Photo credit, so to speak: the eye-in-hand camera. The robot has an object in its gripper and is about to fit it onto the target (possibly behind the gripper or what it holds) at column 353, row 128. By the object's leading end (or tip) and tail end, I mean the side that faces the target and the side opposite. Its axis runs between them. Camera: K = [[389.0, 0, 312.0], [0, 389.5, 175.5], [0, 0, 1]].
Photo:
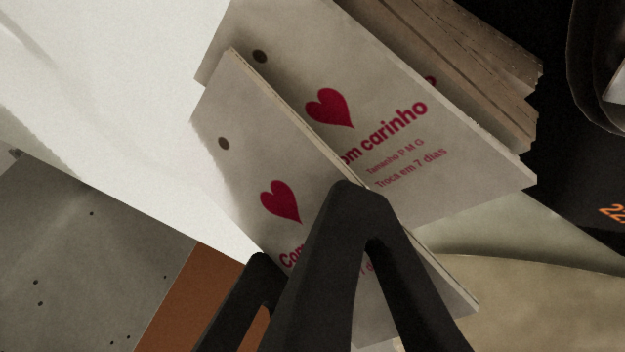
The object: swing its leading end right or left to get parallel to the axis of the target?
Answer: left
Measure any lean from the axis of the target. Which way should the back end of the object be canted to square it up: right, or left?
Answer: It should be canted right.
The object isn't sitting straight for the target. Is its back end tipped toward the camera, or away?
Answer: Toward
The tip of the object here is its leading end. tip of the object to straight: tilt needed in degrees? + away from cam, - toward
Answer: -14°
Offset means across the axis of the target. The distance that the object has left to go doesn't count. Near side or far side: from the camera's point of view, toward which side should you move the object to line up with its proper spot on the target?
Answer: Near side
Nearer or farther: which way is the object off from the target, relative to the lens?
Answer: Farther
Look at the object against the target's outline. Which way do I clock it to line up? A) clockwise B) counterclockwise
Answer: A
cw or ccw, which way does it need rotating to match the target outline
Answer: cw
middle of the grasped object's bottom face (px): (306, 216)
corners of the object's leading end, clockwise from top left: (231, 45), (481, 303), (361, 342), (175, 152)
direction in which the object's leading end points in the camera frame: [0.49, -0.49, 0.72]
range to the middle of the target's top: 11.0 cm
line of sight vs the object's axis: 49 degrees
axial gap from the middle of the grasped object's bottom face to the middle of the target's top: 21.2 mm
